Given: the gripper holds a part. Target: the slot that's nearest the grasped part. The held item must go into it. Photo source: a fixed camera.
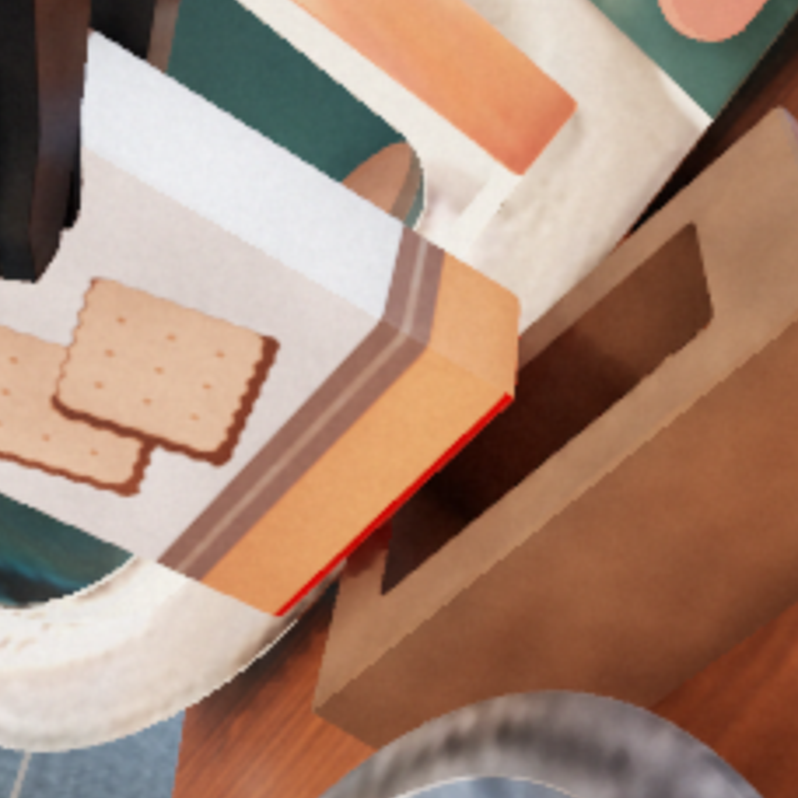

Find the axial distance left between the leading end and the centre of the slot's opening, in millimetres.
4.2
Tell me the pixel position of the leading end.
(402, 463)
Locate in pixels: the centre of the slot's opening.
(538, 406)
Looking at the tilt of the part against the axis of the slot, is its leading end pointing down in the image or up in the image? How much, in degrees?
6.2° up
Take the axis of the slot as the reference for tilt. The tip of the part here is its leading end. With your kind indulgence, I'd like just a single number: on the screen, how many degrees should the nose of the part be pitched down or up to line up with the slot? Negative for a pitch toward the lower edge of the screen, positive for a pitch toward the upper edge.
-6.2°
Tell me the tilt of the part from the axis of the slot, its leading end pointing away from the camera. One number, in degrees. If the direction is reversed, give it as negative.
-0.1
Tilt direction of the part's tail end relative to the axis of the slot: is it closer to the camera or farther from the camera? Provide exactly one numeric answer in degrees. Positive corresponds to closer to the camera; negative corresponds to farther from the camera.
-0.1
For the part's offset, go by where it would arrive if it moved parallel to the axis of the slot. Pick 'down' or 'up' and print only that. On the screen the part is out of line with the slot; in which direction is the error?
down
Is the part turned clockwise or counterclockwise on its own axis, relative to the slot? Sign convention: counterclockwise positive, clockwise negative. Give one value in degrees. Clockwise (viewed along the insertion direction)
-5.1
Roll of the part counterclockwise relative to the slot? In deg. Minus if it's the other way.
-5.1
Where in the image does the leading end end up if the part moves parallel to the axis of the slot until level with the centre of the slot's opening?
(428, 481)
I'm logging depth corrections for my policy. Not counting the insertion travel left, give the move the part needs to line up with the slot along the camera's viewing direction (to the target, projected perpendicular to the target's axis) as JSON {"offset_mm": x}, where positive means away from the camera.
{"offset_mm": -13.8}
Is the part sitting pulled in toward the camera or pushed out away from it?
Pushed out away from the camera, 13.8 mm.
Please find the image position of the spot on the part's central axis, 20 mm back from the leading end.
(256, 385)
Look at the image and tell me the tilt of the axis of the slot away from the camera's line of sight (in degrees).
66.0
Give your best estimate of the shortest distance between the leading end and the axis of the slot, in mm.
19.8
